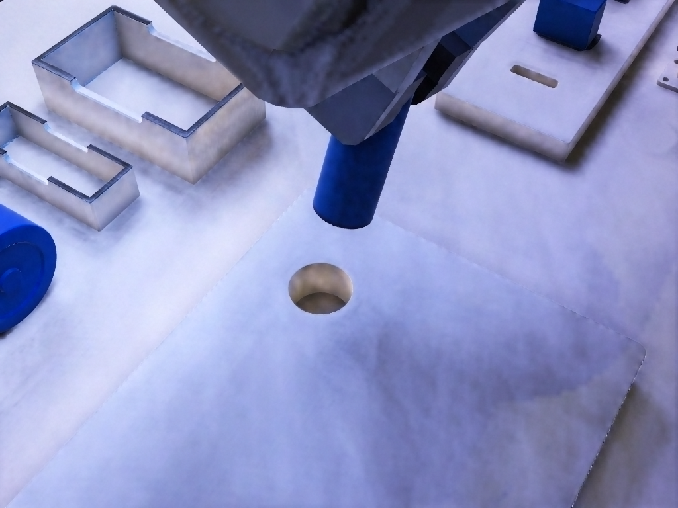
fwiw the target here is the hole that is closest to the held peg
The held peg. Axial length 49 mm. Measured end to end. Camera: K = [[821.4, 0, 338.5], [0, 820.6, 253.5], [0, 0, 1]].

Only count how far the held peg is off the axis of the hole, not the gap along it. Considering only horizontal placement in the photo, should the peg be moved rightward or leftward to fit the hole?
It should be moved leftward.
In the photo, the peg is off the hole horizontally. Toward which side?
The right side
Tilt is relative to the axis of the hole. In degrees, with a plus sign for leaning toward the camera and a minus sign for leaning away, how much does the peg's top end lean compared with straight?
-13.4°
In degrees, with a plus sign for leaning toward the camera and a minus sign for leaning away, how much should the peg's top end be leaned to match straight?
+13.4°
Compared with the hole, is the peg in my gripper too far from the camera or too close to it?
It's too far from the camera.
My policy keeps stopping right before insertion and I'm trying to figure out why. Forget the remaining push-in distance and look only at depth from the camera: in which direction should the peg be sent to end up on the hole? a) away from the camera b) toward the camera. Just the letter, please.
b
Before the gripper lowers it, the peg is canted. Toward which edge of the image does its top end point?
Right
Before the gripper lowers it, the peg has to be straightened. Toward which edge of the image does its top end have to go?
Left
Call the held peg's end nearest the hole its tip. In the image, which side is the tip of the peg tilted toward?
Left
